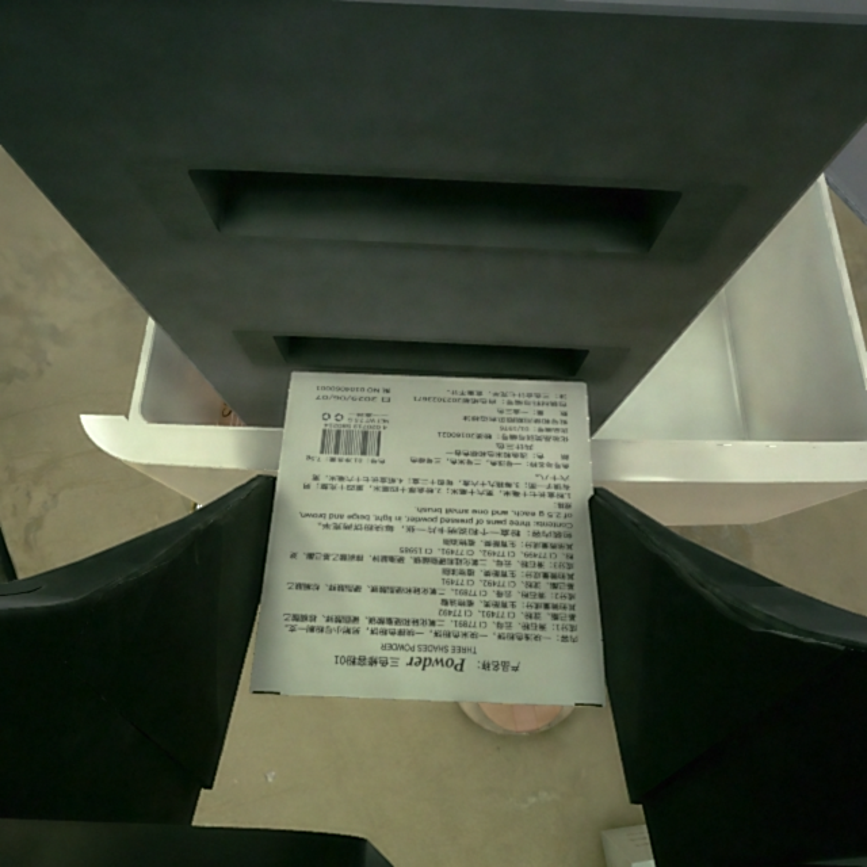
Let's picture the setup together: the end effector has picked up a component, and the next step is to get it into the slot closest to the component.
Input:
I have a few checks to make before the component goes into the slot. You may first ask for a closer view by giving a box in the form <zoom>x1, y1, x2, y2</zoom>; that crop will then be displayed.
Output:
<zoom>250, 270, 760, 780</zoom>
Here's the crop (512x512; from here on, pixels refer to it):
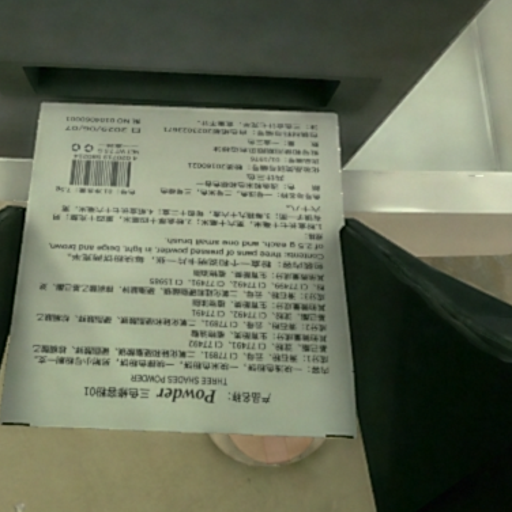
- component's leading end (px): (188, 118)
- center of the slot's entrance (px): (181, 87)
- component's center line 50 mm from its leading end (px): (182, 306)
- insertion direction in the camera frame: [0.04, -0.95, 0.32]
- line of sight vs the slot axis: 64°
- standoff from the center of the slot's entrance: 4.1 mm
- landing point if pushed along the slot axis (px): (189, 105)
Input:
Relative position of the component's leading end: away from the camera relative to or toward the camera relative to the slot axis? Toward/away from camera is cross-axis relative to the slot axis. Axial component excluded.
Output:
away
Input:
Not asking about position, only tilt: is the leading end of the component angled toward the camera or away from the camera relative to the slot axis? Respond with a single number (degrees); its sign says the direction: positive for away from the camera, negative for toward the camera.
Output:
2
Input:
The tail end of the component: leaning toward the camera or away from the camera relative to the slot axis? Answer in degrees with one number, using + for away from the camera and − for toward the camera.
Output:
-2
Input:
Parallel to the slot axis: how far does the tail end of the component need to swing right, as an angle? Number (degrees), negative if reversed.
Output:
0
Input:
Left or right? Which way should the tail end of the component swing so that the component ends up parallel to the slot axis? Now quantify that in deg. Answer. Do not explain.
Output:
0°
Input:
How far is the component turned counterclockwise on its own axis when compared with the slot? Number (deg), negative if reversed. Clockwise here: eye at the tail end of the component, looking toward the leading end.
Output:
0
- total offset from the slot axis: 11.0 mm
